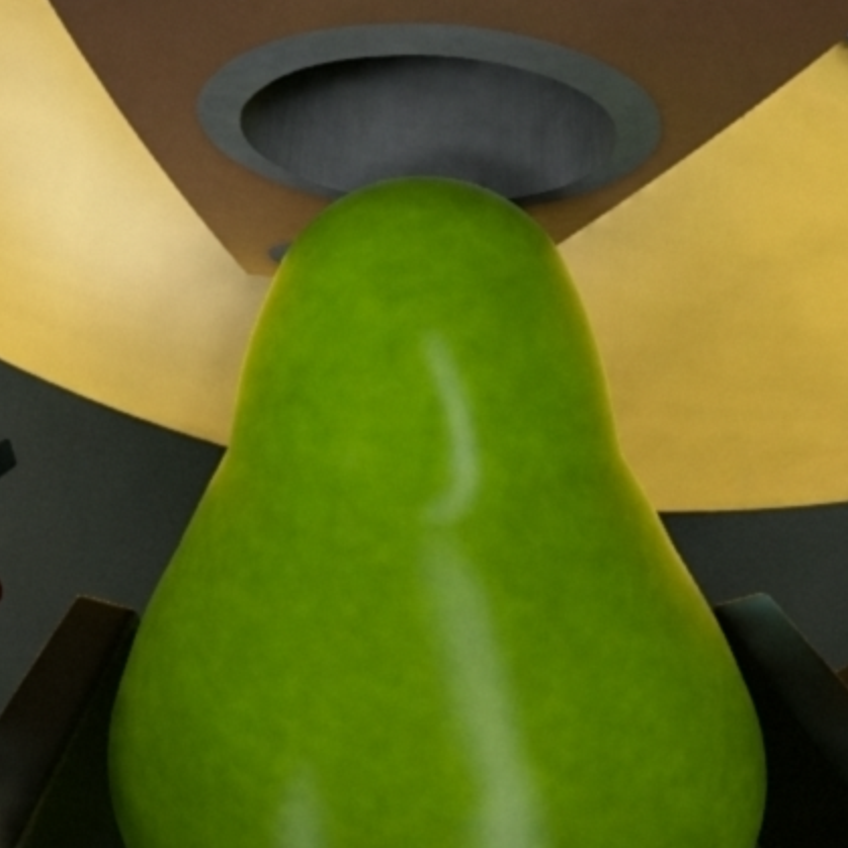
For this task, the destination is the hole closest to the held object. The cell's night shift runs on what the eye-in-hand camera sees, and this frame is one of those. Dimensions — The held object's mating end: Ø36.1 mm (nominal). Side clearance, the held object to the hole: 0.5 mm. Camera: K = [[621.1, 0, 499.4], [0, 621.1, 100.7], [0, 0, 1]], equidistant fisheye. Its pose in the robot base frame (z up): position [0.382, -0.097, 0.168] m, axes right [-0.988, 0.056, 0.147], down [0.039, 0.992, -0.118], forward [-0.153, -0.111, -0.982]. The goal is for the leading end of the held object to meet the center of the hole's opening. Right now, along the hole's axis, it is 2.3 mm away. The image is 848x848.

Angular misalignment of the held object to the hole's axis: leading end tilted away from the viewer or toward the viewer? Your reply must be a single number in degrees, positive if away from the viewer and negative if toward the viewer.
-3
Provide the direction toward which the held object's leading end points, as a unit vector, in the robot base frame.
[-0.08, -0.96, -0.27]
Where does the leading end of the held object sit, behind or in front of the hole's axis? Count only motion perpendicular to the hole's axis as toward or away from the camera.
Behind
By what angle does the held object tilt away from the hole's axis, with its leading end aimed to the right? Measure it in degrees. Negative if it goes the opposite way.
-1
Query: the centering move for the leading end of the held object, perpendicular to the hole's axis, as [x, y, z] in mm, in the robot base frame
[0.0, -1.5, 4.4]
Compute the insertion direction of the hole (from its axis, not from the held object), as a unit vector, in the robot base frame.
[-0.10, -0.94, -0.32]
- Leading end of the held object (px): [427, 186]
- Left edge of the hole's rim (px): [245, 139]
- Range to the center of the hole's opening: 6.1 cm
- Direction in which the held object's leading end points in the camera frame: [-0.01, -0.92, 0.38]
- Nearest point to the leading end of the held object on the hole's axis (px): [427, 172]
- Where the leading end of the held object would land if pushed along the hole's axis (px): [427, 165]
